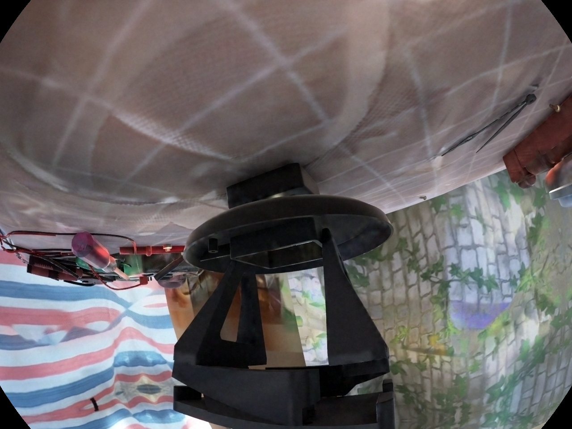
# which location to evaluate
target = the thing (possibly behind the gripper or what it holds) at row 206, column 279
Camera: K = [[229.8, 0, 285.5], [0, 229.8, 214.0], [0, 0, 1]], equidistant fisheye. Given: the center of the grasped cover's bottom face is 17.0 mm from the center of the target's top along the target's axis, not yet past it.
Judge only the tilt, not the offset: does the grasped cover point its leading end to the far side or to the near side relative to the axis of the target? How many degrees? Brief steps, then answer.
If it were straight, the grasped cover would be seen about 82° from end-on
It's seen about 73° from end-on
Its back end leans 82 - 73 = 9° to the near side, so its leading end points to the far side
Answer: 9° to the far side
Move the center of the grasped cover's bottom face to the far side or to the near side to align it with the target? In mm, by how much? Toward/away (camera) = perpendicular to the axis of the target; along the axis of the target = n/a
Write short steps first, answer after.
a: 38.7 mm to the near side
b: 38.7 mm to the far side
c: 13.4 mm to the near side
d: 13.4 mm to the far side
Leading end at (284, 237), target at (279, 206)
Gap along the axis ≈ 17.0 mm
Pushed straight on, it lands at (279, 212)
Its miss has a component of 5.5 px to the far side
Scale that way ≈ 0.41 px/mm
Offset = 5.5 / 0.41 = 13.4 mm
Answer: c
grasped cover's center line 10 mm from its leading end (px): (285, 252)
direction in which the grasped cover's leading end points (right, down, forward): [-0.12, -0.91, 0.39]
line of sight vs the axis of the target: 74°
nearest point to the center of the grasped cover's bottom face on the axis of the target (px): (284, 233)
